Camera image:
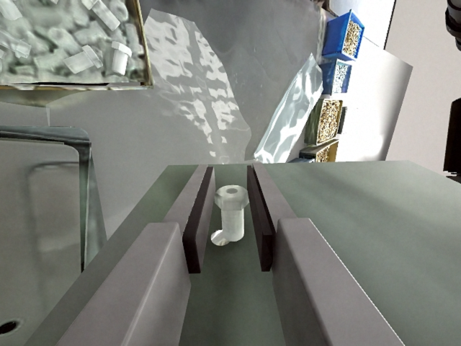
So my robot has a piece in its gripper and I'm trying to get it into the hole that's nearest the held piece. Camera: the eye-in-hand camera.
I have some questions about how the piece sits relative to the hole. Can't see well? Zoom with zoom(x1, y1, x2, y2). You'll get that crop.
zoom(200, 180, 310, 290)
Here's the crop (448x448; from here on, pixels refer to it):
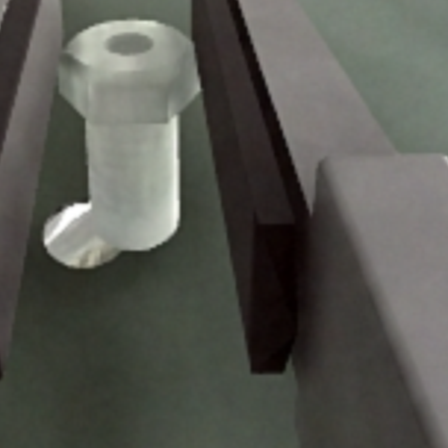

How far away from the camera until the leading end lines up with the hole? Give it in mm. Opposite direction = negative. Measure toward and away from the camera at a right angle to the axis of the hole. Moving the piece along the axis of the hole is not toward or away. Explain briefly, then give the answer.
Leading end at (134, 222), hole at (86, 231)
Gap along the axis ≈ 3.7 mm
Pushed straight in, it lands at (135, 243)
Its miss has a component of 15.8 px nearer to the camera
Scale that way ≈ 6.23 px/mm
Offset = 15.8 / 6.23 = 2.5 mm
So: 2.5

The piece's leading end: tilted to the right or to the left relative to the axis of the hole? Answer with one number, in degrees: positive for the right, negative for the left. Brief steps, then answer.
Leading end at (134, 222)
20 mm back along its center line: (130, 82)
If it were straight, that would be at (130, 97)
The difference has a component of 1.5 px to the right
At about 8.7 px/mm, that's 1.5 / 8.7 = 0.2 mm
Its tail end leans asin(0.2 / 20) = 1° that way, so its leading end points to the left
So: -1

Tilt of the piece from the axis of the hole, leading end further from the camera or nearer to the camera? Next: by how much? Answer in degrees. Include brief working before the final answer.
Leading end at (134, 222)
20 mm back along its center line: (130, 82)
If it were straight, that would be at (130, 97)
The difference has a component of 16.6 px further from the camera
At about 5.47 px/mm, that's 16.6 / 5.47 = 3.0 mm
Its tail end leans asin(3.0 / 20) = 9° that way, so its leading end points nearer to the camera
So: Nearer, 9°

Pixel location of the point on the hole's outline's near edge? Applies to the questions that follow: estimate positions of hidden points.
(87, 267)

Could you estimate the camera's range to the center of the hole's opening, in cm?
9.7 cm

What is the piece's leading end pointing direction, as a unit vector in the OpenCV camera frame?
[0.03, 0.94, 0.33]

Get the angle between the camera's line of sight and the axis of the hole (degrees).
41°
